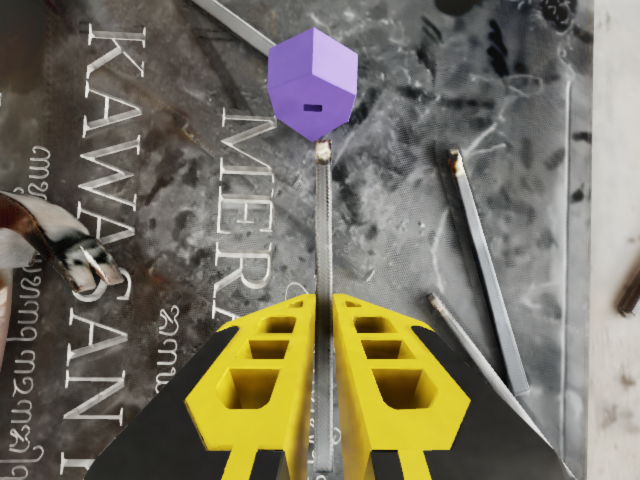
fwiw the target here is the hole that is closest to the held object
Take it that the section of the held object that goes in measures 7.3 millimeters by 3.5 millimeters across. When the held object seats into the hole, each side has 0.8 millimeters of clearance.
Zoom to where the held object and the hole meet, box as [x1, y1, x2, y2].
[250, 60, 400, 210]
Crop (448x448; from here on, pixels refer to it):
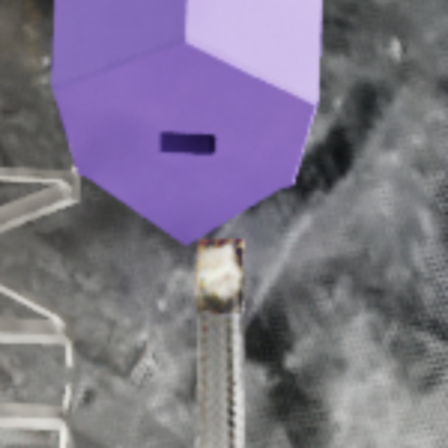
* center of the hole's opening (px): [185, 143]
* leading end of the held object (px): [220, 239]
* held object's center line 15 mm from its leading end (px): [220, 342]
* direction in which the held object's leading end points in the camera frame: [0.00, -1.00, 0.04]
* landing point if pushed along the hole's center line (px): [224, 131]
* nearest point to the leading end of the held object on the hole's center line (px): [182, 248]
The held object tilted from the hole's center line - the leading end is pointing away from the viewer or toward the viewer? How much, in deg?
1° away
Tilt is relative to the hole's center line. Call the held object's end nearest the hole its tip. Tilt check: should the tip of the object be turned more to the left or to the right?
right
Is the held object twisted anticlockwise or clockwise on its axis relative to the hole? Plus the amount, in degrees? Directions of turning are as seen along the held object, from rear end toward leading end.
1° anticlockwise
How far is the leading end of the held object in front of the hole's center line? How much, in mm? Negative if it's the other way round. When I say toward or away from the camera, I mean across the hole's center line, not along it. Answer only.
3
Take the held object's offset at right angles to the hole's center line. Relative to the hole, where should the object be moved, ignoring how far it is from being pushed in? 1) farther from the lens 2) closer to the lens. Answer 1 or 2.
1
